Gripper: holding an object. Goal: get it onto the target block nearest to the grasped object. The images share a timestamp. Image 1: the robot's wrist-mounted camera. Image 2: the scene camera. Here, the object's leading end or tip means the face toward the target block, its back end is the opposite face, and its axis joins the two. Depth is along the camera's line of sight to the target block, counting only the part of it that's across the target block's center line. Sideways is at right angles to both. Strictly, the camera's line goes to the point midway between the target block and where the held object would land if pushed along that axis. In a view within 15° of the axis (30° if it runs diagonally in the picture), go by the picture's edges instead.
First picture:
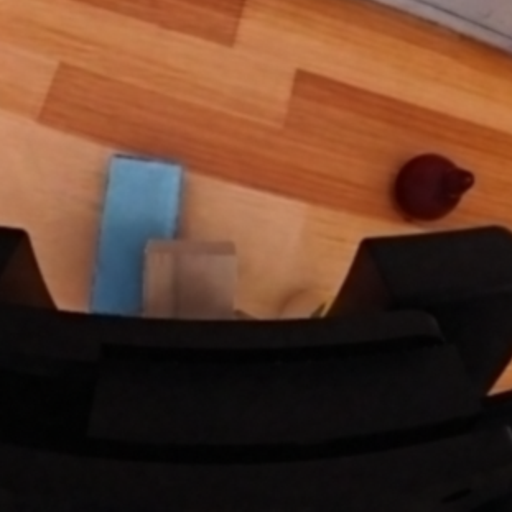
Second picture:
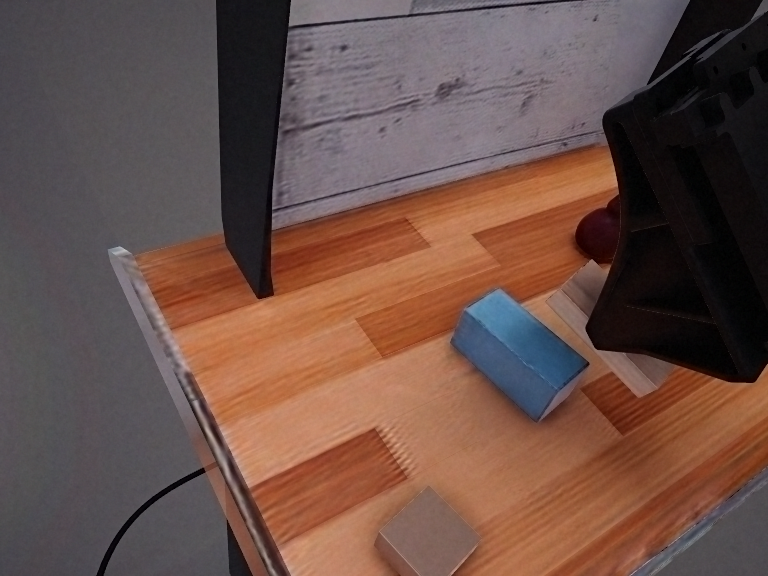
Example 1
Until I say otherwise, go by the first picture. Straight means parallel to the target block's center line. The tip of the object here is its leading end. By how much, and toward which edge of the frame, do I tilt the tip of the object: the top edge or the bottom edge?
15° toward the bottom edge
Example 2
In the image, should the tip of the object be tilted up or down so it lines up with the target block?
down
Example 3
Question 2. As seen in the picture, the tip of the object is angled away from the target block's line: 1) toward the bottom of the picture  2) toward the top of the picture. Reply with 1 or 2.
2
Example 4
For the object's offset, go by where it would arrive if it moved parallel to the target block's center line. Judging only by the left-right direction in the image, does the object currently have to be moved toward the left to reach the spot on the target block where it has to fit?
Yes
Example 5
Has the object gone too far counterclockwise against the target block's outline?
Yes
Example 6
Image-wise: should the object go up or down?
Up
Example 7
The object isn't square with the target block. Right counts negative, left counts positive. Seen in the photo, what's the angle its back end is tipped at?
8°
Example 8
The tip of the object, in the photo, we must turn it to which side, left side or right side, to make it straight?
left
